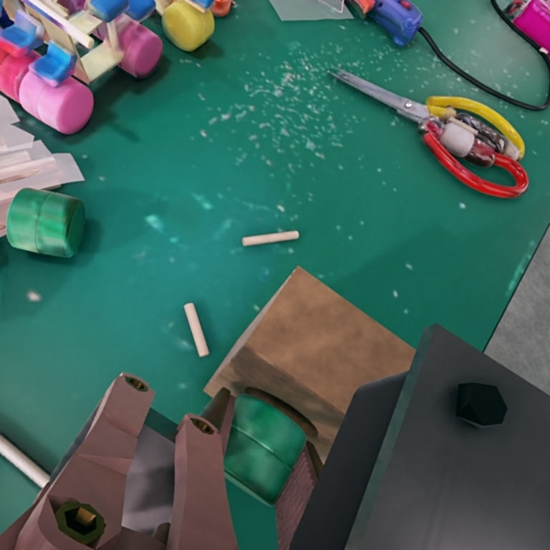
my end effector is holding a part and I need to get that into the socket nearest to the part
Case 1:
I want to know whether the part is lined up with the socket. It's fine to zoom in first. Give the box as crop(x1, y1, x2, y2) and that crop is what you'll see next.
crop(200, 330, 360, 490)
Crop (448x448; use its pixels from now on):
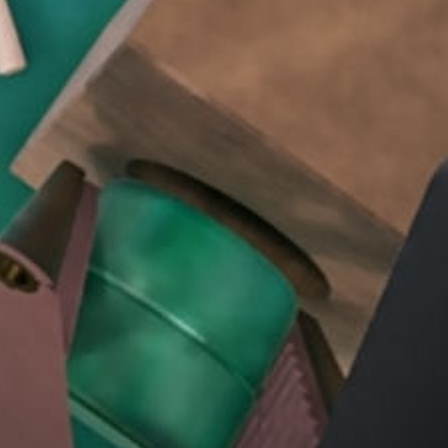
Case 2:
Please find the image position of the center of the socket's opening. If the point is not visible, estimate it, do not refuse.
(224, 230)
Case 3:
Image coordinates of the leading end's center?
(203, 241)
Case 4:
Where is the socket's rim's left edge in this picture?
(124, 165)
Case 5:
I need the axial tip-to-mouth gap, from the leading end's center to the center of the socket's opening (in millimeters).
3
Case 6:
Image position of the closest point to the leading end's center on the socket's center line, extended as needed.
(214, 248)
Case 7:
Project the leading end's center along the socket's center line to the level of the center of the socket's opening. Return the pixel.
(213, 222)
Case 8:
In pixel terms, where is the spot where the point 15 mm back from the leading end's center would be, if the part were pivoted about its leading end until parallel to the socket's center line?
(145, 341)
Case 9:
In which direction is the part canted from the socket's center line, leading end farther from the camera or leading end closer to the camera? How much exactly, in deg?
0°
